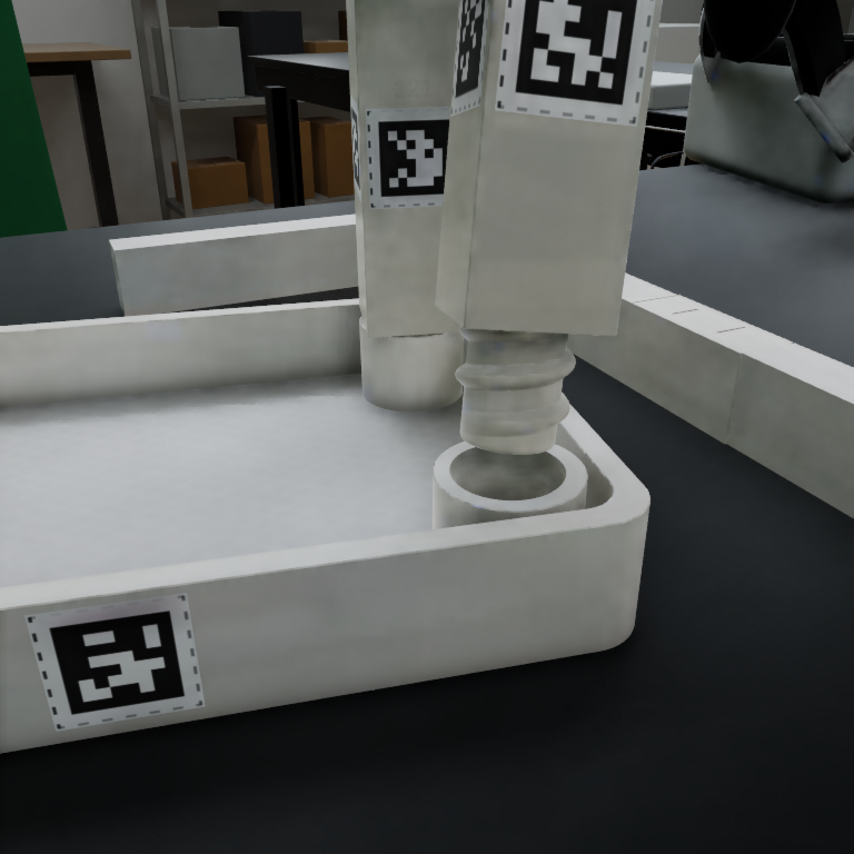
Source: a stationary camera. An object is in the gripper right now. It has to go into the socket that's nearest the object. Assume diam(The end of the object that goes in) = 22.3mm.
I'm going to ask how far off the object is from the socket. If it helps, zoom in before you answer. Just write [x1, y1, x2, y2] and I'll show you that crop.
[280, 70, 800, 590]
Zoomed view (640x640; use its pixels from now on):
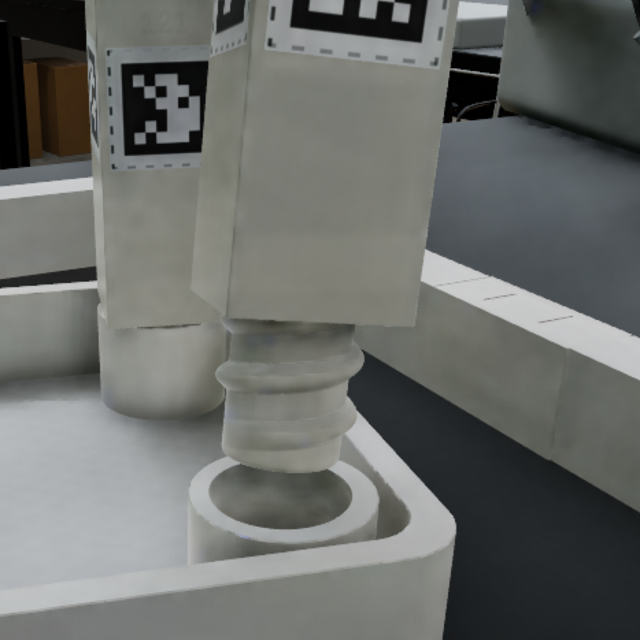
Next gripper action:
Swing the object's top 4° left and 11° toward the camera, pivoting on its leading end. Move the object 2 mm toward the camera. Then push it straight in.
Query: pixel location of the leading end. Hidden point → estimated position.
(279, 457)
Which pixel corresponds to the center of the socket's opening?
(280, 491)
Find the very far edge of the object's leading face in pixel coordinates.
(279, 441)
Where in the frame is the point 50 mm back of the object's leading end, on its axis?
(311, 156)
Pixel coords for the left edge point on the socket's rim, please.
(209, 488)
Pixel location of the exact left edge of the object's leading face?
(221, 451)
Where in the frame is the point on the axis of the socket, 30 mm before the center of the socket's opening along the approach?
(286, 327)
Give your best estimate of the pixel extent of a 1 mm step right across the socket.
5.8
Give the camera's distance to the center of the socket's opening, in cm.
18.2 cm
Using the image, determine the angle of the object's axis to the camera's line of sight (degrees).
74°
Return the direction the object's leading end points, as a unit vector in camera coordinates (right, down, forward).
[-0.08, 0.96, 0.27]
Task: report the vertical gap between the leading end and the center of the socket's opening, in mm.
6 mm
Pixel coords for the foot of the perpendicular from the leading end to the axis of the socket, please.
(281, 462)
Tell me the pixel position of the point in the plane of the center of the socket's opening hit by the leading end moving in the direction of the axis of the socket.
(278, 485)
